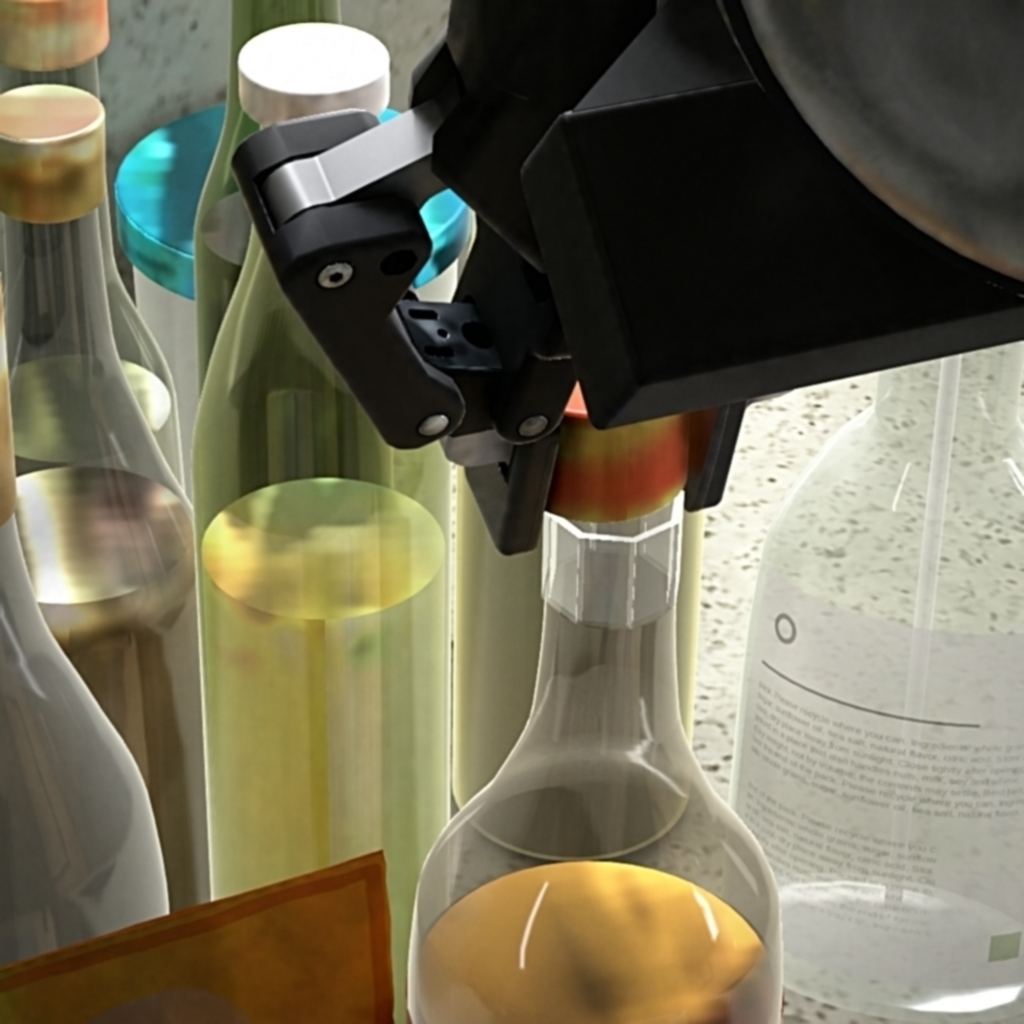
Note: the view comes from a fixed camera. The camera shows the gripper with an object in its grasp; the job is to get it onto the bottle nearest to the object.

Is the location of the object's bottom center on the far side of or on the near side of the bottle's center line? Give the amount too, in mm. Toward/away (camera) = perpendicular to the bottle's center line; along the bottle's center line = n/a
0.5 mm to the far side
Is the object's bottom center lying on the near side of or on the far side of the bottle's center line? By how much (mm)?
0.5 mm to the far side
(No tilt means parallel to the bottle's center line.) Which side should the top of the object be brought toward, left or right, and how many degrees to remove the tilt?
Right, 2°
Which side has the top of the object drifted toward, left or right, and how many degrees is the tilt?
Left, 2°
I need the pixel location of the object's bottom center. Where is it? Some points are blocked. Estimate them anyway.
[600, 476]
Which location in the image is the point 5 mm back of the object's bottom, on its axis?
[600, 452]
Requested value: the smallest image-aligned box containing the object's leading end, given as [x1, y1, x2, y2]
[513, 429, 687, 526]
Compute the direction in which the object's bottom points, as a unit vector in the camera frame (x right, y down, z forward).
[0.01, 0.83, 0.56]
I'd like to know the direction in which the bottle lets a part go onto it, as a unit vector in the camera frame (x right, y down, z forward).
[-0.02, 0.82, 0.57]
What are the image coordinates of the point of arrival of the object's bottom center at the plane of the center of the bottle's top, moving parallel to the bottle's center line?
[599, 499]
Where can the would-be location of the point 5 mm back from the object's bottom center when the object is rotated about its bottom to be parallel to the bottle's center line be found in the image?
[601, 453]
